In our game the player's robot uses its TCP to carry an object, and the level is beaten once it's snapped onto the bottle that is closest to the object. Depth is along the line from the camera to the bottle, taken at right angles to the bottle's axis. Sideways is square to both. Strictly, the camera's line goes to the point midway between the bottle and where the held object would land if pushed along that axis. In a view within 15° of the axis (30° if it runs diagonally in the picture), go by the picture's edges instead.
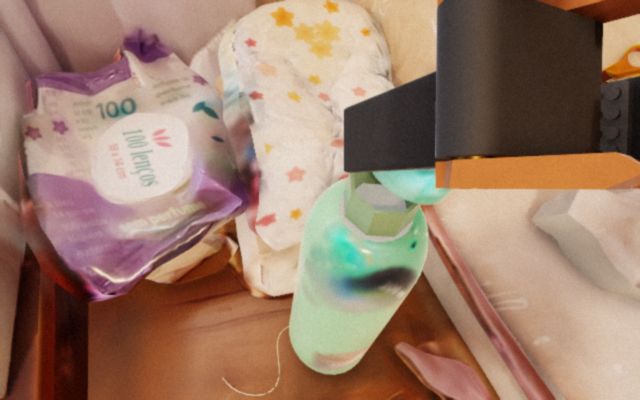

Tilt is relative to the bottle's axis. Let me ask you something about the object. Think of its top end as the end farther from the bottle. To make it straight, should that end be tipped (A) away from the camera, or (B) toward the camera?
B
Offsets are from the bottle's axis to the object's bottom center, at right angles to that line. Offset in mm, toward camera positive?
-6 mm
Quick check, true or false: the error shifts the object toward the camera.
False
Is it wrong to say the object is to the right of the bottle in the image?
No
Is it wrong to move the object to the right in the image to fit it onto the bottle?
Yes
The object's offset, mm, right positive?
5 mm
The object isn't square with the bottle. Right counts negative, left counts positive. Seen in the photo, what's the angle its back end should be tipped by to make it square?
11°
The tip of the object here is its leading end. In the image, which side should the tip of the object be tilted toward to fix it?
Right
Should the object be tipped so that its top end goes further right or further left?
left
